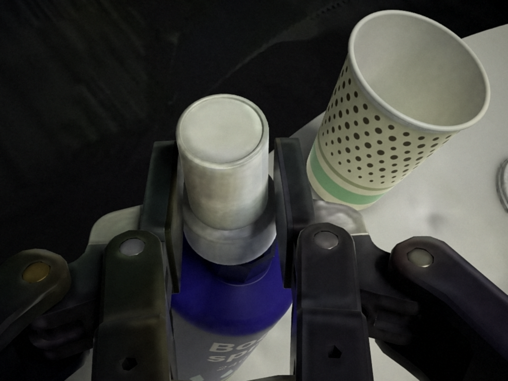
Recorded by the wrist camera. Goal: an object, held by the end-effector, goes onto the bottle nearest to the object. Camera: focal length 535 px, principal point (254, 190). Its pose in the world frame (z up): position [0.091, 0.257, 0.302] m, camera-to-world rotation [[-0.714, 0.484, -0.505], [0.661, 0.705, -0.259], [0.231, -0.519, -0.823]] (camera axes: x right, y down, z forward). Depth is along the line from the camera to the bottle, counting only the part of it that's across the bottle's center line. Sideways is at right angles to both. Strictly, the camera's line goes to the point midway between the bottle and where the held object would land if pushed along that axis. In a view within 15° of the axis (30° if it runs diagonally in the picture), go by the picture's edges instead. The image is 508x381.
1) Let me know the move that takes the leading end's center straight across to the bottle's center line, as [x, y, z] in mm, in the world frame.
[-3.5, 4.1, 0.0]
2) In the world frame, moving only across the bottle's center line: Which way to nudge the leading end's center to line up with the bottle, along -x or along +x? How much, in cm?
-x, 0.35 cm
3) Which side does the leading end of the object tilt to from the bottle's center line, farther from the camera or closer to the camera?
Farther
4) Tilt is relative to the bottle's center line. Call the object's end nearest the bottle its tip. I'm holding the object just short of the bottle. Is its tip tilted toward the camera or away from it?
Away from the camera.
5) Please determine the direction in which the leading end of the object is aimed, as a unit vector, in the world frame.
[-0.19, 0.14, -0.97]
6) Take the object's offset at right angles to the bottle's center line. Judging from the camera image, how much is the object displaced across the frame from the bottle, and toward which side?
5.2 mm toward the left
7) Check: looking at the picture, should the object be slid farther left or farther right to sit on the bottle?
Farther right
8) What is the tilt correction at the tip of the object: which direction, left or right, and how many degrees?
Left, 12°
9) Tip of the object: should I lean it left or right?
Left.
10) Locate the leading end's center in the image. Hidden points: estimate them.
(230, 221)
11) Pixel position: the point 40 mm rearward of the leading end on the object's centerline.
(224, 145)
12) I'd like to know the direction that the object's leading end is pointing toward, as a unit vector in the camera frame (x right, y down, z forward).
[0.00, 0.51, 0.86]
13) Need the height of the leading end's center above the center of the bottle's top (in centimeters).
0.60 cm
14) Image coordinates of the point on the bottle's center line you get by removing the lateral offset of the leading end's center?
(248, 225)
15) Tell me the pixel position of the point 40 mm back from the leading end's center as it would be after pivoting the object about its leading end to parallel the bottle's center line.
(263, 144)
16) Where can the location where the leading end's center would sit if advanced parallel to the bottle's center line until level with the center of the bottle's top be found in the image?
(227, 230)
